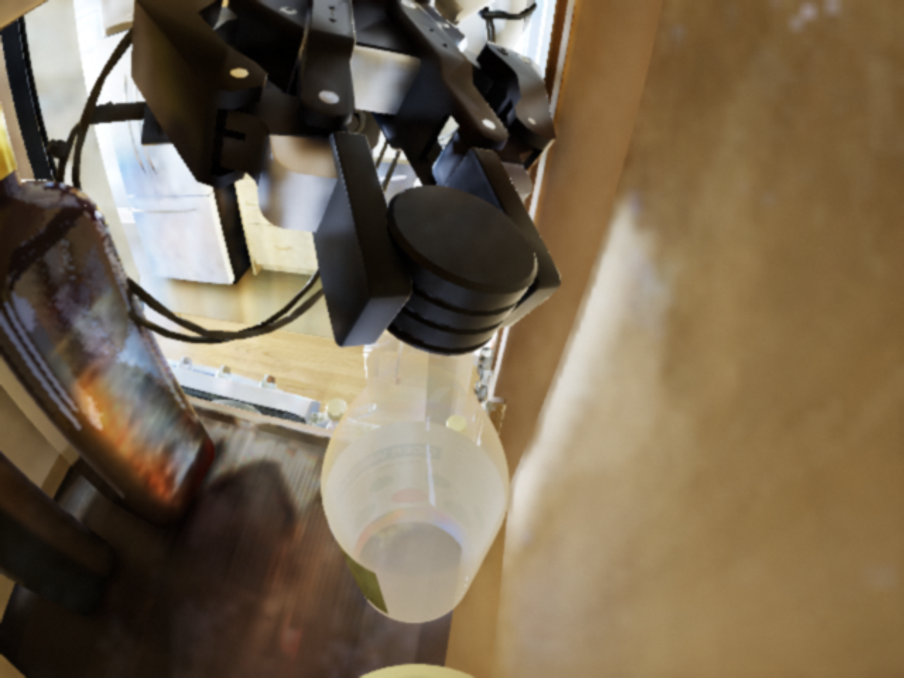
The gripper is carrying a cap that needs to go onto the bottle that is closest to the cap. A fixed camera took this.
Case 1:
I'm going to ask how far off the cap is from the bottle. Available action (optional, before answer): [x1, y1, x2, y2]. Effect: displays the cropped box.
[240, 130, 550, 440]
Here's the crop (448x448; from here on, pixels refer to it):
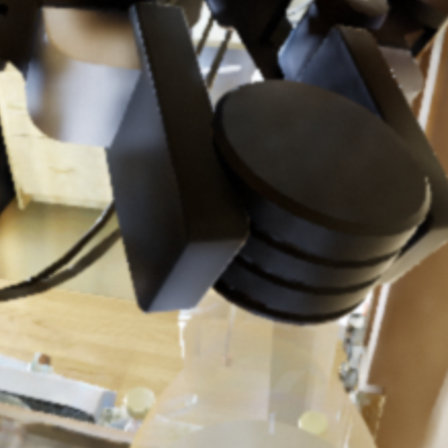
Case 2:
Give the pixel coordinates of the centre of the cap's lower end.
x=277, y=241
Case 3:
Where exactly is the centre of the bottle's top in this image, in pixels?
x=259, y=315
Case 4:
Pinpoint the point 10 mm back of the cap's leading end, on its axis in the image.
x=304, y=190
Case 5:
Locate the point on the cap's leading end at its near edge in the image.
x=271, y=321
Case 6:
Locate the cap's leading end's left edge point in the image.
x=176, y=212
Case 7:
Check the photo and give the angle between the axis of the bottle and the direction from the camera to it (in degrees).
44°
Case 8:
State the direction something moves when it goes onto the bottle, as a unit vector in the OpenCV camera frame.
[-0.08, 0.72, 0.69]
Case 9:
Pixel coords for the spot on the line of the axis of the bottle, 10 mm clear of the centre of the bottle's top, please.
x=261, y=267
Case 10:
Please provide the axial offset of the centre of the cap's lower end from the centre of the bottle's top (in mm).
14 mm
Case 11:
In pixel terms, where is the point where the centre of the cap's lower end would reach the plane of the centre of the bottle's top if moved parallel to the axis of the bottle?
x=273, y=311
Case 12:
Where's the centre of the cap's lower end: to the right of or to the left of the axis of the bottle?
right
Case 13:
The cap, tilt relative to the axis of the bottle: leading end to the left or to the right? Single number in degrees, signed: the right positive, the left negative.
-18
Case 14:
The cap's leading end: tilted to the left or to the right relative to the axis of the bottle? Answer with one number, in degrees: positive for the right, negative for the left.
-18
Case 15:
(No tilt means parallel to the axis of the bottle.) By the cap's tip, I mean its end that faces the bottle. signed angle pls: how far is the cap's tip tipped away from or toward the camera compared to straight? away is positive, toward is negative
+5°
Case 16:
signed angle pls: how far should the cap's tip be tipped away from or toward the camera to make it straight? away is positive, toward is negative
-5°
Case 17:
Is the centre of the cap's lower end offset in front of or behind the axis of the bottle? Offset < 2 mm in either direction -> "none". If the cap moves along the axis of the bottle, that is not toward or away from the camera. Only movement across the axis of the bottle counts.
none
